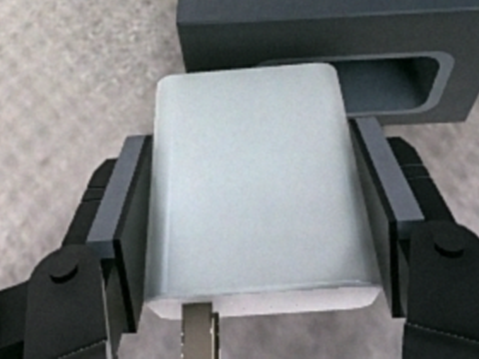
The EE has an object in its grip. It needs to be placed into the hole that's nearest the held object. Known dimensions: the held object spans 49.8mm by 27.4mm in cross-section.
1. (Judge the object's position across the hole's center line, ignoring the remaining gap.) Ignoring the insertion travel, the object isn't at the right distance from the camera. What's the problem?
It's too close to the camera.
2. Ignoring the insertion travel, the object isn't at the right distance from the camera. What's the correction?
Move it farther from the camera.
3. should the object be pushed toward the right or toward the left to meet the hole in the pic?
toward the right
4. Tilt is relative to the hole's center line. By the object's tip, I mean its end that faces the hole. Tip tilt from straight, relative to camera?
5° toward the camera.
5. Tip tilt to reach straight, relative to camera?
5° away from the camera.
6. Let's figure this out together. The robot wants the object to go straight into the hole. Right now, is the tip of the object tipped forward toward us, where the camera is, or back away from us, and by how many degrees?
Forward toward us, 5 degrees.
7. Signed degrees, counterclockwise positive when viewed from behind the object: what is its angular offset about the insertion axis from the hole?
+2
